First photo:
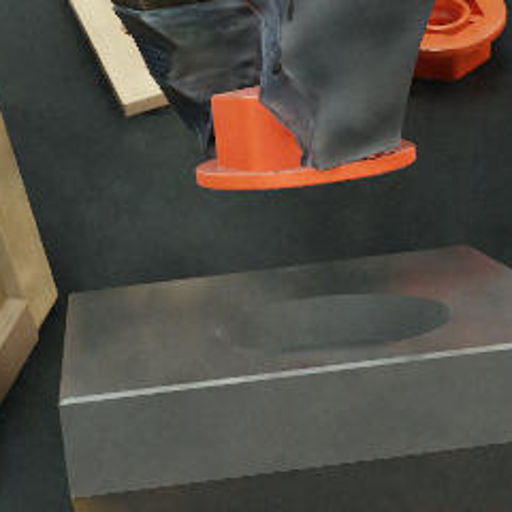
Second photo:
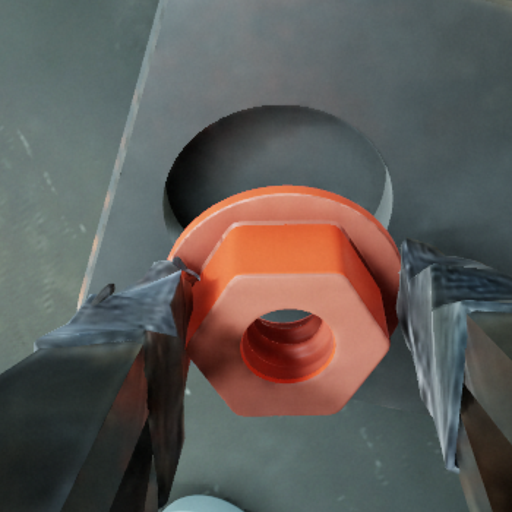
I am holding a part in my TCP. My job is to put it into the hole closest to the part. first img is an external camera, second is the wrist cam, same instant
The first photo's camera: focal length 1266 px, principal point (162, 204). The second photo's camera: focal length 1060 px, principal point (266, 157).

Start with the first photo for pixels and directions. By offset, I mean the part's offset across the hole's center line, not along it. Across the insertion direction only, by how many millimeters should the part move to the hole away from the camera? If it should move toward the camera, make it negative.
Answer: +1.4 mm
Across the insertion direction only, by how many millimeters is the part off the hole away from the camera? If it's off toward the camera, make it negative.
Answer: -1.4 mm
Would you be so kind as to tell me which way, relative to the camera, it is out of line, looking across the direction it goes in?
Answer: Toward the camera
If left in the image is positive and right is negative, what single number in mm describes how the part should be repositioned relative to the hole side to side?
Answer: -2.0 mm
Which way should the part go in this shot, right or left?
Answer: It should go right.
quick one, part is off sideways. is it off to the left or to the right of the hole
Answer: to the left
